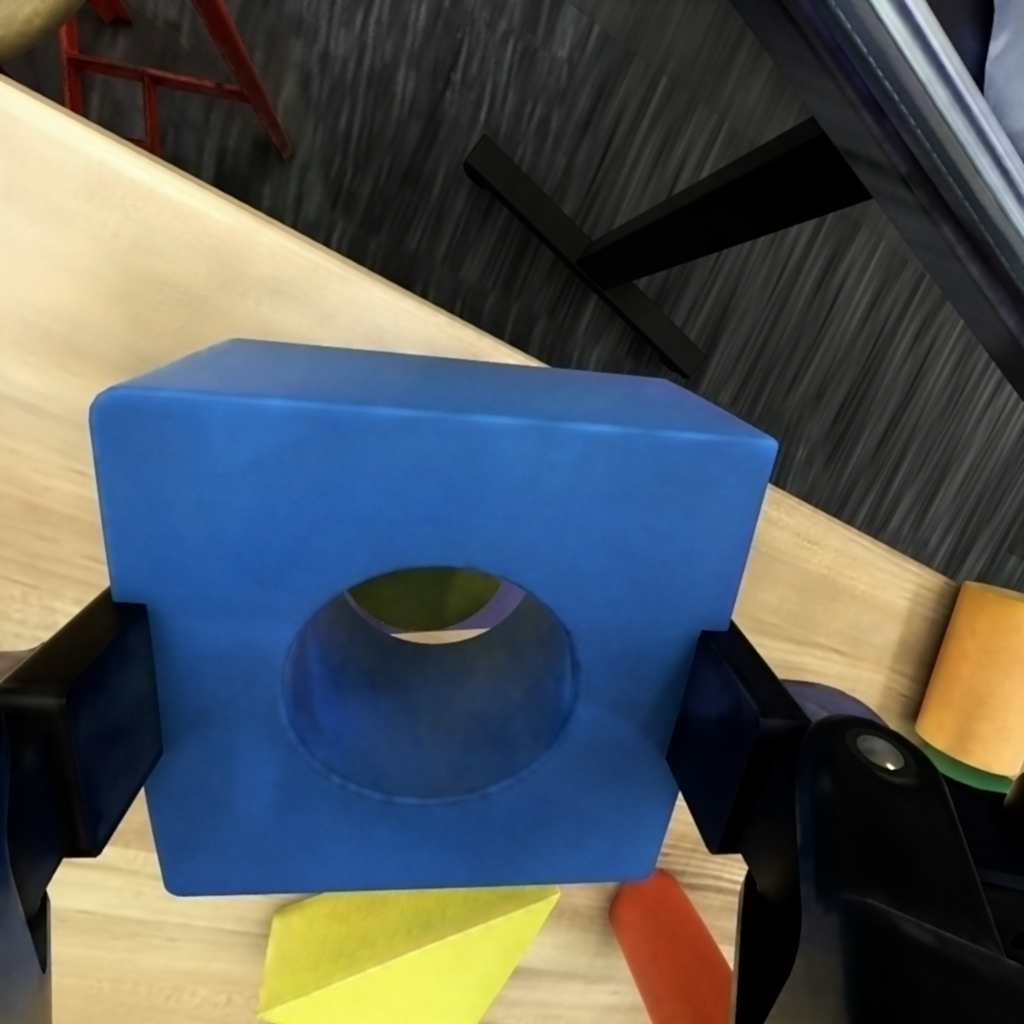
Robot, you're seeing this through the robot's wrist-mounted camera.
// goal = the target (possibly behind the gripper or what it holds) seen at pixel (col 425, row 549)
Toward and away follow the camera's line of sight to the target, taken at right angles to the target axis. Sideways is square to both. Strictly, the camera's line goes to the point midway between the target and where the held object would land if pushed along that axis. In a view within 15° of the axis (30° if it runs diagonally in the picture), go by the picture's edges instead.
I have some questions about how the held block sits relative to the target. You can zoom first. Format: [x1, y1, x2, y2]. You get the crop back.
[90, 260, 710, 880]
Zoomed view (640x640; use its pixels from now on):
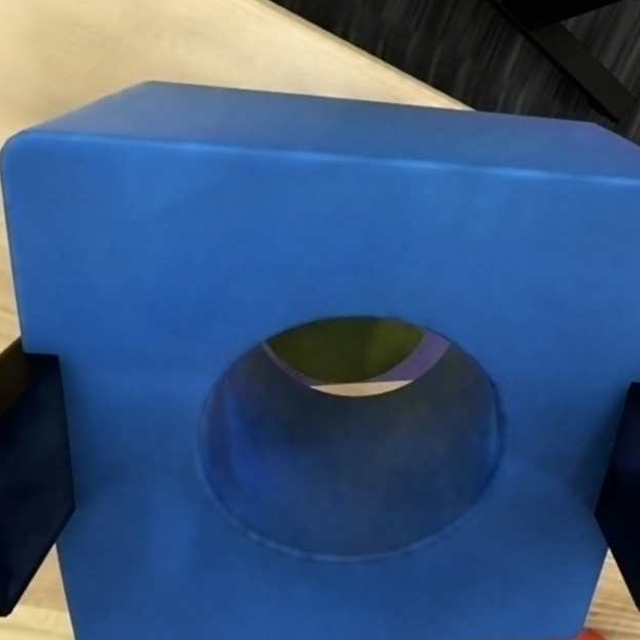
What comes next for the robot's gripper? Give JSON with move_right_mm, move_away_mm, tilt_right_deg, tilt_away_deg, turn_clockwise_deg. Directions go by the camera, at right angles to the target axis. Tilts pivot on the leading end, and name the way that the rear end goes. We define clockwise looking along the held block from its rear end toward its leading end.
{"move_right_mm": -1.6, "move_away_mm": 1.5, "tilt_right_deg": 12, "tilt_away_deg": -6, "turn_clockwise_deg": 0}
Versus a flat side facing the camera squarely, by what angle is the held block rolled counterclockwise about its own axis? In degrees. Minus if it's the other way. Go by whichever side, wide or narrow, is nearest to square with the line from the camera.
-2
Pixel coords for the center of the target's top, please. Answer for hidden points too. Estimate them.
[346, 299]
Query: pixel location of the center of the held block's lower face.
[360, 310]
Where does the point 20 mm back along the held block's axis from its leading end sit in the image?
[359, 370]
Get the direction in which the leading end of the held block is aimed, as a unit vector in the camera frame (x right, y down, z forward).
[-0.11, -0.39, 0.91]
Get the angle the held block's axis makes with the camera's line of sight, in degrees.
28
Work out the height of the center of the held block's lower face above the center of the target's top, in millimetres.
14.3
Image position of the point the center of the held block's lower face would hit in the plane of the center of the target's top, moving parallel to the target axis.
[350, 289]
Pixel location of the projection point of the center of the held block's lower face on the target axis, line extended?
[355, 320]
